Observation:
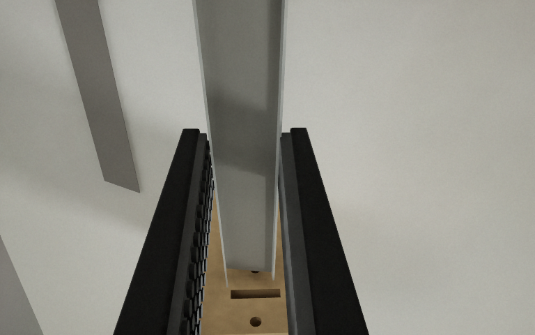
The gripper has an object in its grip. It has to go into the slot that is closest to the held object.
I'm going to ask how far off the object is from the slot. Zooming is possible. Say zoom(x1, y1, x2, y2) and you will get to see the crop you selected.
zoom(170, 105, 400, 335)
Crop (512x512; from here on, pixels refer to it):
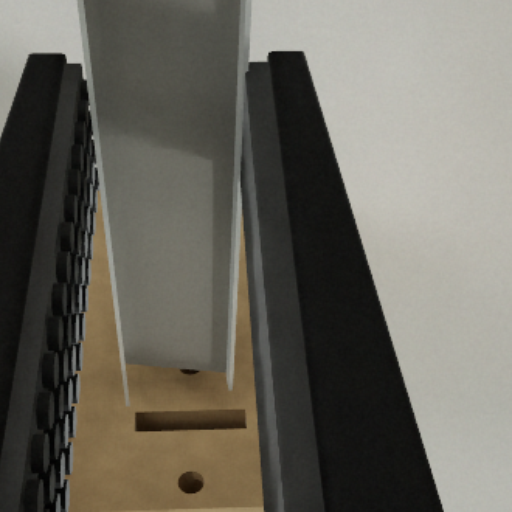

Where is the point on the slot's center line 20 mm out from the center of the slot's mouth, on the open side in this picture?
x=187, y=340

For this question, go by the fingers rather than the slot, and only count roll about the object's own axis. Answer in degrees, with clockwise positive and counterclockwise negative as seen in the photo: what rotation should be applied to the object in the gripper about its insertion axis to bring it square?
+8°

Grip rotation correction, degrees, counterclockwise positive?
-8°

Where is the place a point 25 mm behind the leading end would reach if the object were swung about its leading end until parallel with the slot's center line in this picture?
x=173, y=284

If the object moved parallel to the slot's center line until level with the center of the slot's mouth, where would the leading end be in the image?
x=179, y=407

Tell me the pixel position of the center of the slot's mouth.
x=190, y=420

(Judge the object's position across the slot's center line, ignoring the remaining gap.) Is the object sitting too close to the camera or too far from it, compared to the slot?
Too far

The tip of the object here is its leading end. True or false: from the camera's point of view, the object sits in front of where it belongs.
False

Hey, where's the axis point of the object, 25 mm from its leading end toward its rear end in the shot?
x=175, y=312

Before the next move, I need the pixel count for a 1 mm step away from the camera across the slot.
4.4

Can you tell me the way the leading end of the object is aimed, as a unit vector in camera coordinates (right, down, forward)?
[-0.01, 0.69, 0.72]

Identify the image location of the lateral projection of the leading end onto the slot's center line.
x=190, y=401

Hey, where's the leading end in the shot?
x=178, y=388

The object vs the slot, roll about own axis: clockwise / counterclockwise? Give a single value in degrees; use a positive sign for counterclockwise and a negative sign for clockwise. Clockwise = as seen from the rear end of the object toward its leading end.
8

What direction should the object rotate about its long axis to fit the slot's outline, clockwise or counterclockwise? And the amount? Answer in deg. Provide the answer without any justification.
8 degrees clockwise

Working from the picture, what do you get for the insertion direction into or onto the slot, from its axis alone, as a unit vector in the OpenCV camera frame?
[0.01, 0.84, 0.54]

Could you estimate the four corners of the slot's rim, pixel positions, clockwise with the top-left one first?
x=135, y=412, x=245, y=409, x=246, y=428, x=134, y=431

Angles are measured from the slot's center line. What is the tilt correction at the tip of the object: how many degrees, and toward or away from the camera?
14° toward the camera

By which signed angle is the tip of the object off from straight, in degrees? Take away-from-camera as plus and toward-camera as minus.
+14°

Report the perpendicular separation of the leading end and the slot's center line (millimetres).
4
